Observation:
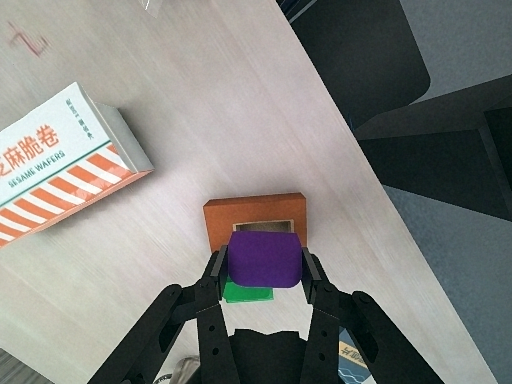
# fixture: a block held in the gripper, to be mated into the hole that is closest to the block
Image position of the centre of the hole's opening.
(264, 235)

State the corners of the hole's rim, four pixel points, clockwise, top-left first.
(235, 224), (290, 220), (291, 245), (238, 249)

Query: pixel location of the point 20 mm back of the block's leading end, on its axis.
(264, 259)

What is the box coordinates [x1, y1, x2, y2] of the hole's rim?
[235, 220, 291, 249]

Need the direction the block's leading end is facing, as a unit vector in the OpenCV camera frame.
[0.03, -0.32, 0.95]

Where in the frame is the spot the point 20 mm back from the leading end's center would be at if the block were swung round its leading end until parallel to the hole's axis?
(264, 257)

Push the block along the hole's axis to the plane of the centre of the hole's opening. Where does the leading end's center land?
(263, 229)

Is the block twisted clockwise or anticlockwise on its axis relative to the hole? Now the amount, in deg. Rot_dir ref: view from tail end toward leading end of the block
Clockwise, 6°

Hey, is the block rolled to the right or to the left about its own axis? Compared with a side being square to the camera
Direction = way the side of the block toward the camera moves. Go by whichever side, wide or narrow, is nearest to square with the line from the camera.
Right

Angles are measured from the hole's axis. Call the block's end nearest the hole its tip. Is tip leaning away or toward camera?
toward

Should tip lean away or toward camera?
away

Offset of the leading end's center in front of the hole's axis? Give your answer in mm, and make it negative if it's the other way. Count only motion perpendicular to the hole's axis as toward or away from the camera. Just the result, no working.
8.1

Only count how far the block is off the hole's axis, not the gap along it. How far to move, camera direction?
8.1 mm away from the camera.
